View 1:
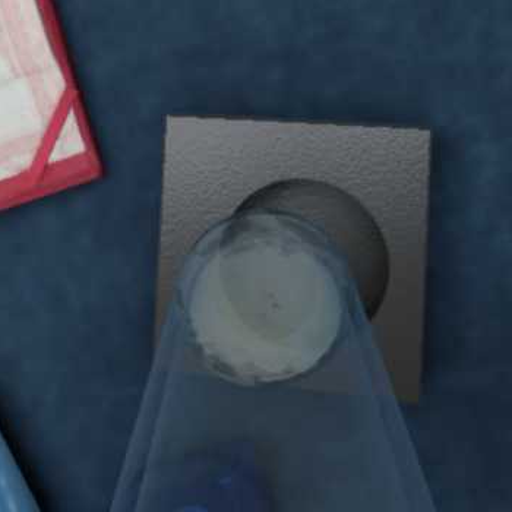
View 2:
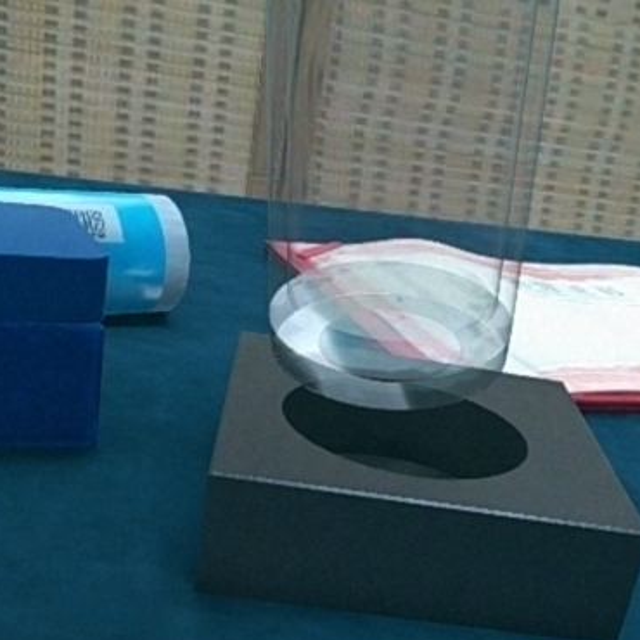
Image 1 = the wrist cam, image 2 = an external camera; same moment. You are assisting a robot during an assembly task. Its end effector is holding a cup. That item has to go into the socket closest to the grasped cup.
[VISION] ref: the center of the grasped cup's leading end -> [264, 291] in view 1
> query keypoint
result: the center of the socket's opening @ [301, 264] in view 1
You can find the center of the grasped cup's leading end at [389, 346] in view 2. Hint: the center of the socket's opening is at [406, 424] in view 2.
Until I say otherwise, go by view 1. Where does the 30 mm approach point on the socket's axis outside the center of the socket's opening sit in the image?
[291, 282]
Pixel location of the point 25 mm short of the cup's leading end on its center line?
[266, 320]
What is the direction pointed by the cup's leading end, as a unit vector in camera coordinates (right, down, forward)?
[0.00, -0.12, 0.99]
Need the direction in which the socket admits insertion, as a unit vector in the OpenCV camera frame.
[0.20, 0.02, 0.98]
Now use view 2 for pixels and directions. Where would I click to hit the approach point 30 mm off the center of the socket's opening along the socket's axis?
[426, 321]
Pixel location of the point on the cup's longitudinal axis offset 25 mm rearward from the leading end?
[394, 265]
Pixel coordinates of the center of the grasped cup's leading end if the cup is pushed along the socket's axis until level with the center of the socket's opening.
[378, 404]
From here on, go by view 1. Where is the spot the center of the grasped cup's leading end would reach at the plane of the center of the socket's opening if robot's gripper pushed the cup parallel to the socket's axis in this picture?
[272, 279]
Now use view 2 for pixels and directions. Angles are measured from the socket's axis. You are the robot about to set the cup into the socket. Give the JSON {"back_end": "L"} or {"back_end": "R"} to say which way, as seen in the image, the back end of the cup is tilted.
{"back_end": "L"}
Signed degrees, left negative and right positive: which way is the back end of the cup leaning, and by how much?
-6°
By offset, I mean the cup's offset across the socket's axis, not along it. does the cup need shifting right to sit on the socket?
yes
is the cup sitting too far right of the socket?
no
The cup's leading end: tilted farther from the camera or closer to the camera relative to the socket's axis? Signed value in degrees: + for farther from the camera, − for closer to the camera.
13
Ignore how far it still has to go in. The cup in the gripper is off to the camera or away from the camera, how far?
Away from the camera, 11 mm.
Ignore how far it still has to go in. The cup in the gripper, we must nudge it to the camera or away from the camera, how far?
To the camera, 11 mm.
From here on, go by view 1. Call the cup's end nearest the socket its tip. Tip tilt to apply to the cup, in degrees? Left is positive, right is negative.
-12°
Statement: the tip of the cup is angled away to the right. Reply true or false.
false
